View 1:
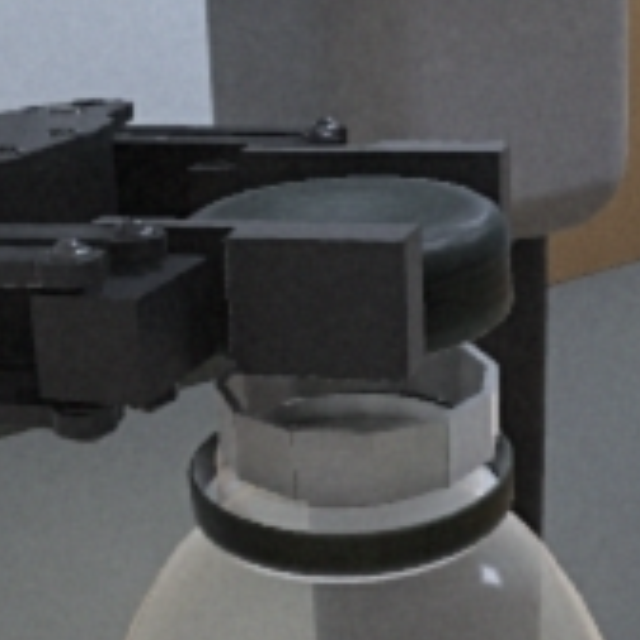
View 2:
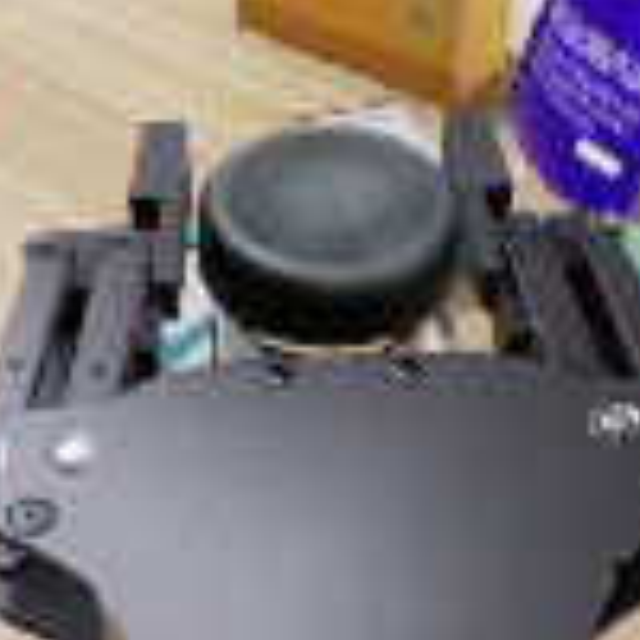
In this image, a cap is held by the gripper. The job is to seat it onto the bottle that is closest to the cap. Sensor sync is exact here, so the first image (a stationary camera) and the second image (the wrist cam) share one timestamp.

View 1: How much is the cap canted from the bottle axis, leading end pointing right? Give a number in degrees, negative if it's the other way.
1

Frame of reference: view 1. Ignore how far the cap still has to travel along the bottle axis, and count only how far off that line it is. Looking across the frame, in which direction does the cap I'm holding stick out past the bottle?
To the left.

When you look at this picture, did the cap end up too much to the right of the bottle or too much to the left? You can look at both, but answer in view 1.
left
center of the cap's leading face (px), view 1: x=344, y=309
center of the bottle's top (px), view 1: x=357, y=374
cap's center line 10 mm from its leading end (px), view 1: x=338, y=231
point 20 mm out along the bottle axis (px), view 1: x=350, y=221
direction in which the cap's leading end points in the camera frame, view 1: [0.06, 0.96, 0.29]
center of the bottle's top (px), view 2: x=326, y=286
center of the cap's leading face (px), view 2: x=327, y=254
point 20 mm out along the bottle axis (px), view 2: x=334, y=193
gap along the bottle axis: 8.5 mm
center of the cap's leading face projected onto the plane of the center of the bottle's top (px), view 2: x=324, y=292
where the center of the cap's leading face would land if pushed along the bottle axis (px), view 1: x=347, y=372
